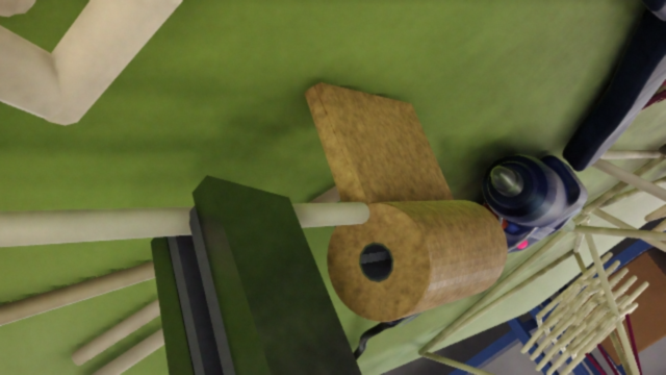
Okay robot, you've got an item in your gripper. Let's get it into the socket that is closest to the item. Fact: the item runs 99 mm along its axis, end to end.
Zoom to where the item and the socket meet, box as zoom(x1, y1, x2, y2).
zoom(240, 70, 490, 320)
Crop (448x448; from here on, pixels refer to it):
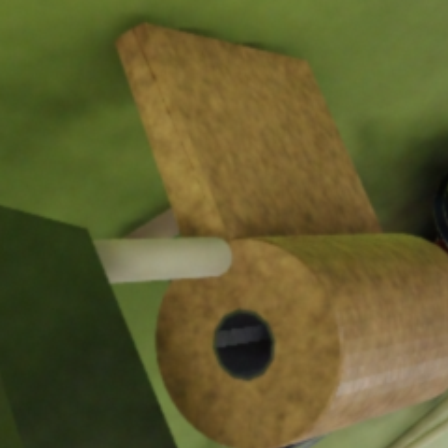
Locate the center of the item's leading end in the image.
(219, 256)
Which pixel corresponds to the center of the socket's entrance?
(243, 344)
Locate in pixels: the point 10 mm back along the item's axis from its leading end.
(162, 259)
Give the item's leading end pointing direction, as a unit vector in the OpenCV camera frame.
[0.62, 0.00, 0.78]
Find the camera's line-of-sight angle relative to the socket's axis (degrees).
30
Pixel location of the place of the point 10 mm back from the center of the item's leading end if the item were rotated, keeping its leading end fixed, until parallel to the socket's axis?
(170, 258)
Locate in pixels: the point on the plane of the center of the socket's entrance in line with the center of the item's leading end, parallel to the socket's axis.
(227, 256)
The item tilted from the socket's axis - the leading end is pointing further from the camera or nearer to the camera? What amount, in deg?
6 degrees nearer
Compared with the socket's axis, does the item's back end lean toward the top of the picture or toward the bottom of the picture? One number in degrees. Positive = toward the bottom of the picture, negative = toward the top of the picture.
-1
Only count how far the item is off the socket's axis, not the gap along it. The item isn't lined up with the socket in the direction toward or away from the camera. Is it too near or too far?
Too far
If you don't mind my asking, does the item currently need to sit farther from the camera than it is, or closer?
closer
